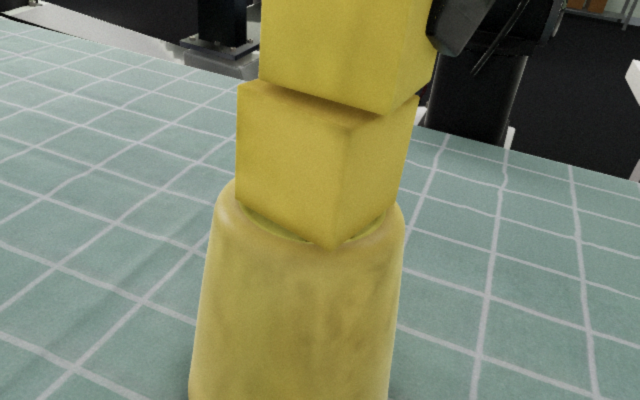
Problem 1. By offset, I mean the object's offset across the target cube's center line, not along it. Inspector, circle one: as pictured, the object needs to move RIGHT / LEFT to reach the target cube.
Left
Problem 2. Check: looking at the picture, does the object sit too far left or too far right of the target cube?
Too far right
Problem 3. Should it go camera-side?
Yes.
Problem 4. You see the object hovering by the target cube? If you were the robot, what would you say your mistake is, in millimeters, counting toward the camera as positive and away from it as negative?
-3.7 mm
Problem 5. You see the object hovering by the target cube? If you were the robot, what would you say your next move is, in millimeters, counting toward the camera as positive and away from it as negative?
+3.7 mm
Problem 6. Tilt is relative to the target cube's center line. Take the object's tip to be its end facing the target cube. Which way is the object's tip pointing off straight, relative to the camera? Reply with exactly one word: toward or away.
toward
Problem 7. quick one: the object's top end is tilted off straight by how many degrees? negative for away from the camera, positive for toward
-2°
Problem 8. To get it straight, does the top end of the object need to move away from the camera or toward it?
Toward
